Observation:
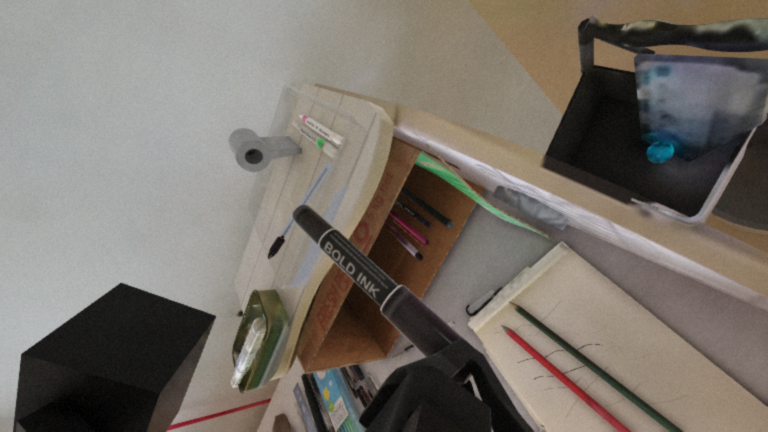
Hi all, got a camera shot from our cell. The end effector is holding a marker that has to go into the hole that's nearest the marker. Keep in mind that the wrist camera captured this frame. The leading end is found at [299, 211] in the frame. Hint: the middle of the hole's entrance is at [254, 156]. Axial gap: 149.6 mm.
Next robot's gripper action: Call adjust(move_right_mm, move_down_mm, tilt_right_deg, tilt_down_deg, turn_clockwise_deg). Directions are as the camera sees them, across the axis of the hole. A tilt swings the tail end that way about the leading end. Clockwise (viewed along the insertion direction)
adjust(-3.2, 8.1, -15, -13, 0)
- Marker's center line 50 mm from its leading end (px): [345, 253]
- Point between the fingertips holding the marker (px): [463, 361]
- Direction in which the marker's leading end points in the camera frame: [-0.72, -0.56, 0.42]
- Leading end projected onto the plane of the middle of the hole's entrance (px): [255, 149]
